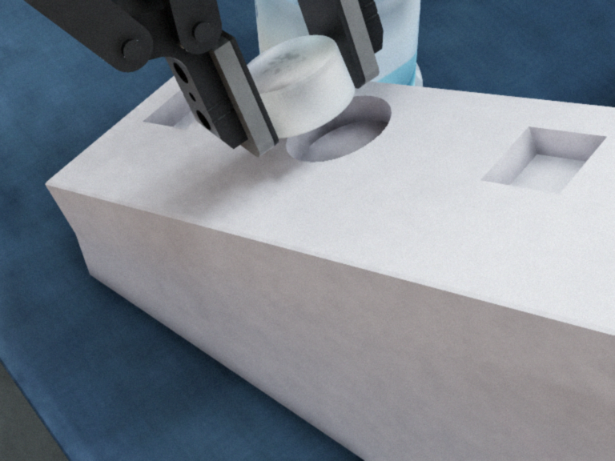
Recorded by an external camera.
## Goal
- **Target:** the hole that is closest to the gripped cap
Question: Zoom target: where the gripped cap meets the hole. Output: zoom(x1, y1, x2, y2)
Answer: zoom(230, 30, 460, 260)
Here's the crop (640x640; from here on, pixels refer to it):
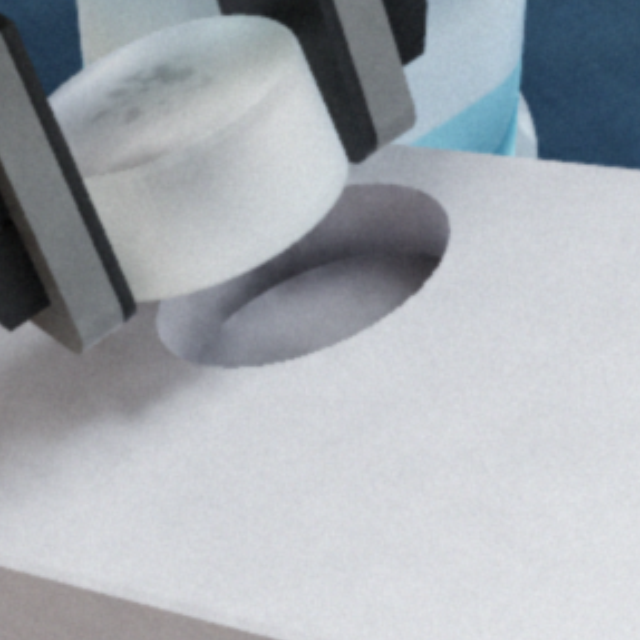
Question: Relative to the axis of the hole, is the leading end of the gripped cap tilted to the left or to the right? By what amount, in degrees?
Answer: 1° right
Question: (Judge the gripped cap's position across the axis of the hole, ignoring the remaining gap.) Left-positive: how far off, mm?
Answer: 6.3 mm
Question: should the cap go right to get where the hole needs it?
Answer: yes
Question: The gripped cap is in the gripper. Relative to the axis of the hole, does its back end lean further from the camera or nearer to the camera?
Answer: Further
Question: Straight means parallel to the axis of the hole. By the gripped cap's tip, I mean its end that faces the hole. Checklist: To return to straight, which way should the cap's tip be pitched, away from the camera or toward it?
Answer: The tip should be pitched 2° away from the camera.
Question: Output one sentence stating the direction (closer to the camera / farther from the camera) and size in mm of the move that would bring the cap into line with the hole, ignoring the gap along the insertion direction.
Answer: Move it 2.7 mm farther from the camera.
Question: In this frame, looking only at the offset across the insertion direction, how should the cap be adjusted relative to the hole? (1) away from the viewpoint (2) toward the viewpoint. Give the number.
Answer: 1
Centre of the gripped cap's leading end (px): [210, 216]
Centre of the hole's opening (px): [301, 272]
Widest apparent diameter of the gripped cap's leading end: 296 px
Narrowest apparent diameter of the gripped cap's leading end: 128 px
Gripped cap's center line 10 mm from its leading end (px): [173, 133]
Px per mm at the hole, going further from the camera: 4.7
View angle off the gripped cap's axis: 64°
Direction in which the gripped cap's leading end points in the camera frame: [0.37, 0.77, 0.52]
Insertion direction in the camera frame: [0.35, 0.76, 0.55]
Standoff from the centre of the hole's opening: 11.6 mm
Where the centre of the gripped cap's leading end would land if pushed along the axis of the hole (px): [250, 308]
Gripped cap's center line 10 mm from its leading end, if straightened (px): [174, 134]
